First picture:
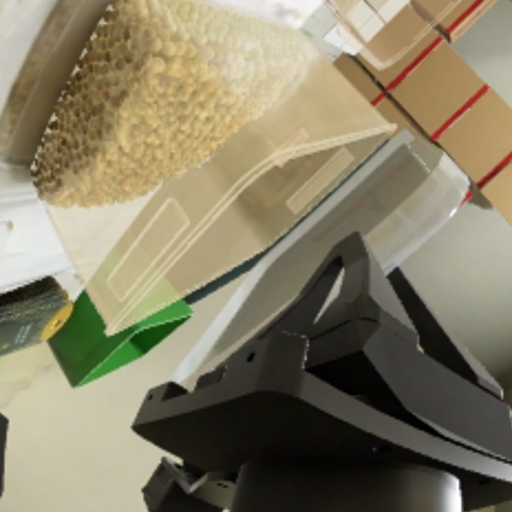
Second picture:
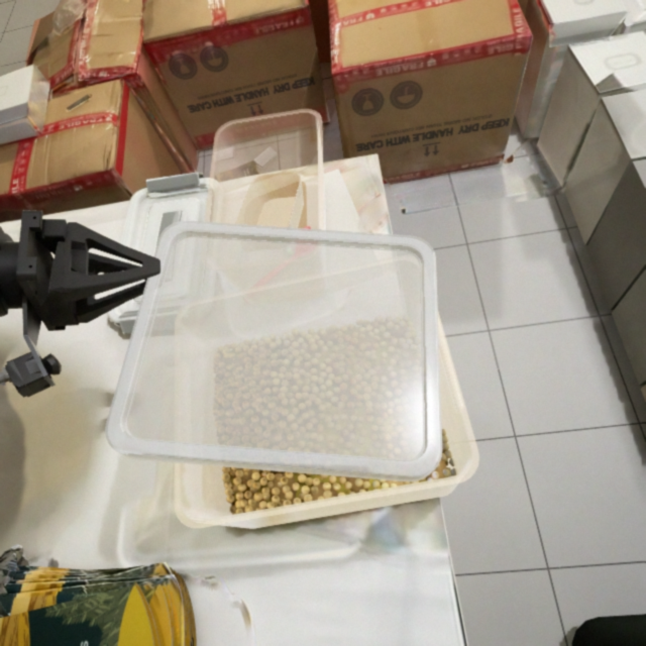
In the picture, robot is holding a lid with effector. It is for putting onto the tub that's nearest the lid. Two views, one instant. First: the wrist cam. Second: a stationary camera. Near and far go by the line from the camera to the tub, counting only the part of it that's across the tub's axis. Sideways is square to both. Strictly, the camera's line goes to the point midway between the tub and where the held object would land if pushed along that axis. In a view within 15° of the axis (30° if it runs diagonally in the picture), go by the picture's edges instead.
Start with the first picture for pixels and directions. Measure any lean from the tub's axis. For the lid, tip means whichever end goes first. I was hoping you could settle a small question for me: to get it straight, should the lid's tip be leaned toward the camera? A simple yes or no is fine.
No
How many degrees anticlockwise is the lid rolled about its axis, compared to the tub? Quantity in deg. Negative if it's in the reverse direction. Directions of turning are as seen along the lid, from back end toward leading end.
-12.5
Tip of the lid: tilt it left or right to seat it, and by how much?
Right by 5.2°
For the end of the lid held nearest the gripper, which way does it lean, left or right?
right
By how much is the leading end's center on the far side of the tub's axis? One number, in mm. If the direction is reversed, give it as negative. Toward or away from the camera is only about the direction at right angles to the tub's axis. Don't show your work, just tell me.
-23.6
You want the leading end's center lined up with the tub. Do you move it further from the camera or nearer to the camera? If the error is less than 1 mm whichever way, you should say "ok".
Further
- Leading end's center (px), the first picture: (308, 236)
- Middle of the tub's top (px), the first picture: (269, 224)
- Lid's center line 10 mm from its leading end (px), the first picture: (317, 245)
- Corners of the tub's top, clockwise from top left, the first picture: (266, 158), (402, 124), (270, 246), (98, 342)
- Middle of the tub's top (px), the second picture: (308, 379)
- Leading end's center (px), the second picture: (286, 341)
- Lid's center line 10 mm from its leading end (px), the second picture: (286, 336)
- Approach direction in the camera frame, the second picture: [0.18, 0.44, 0.88]
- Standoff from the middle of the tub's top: 28.7 mm
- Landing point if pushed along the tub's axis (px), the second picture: (294, 353)
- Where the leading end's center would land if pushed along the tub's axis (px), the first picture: (284, 207)
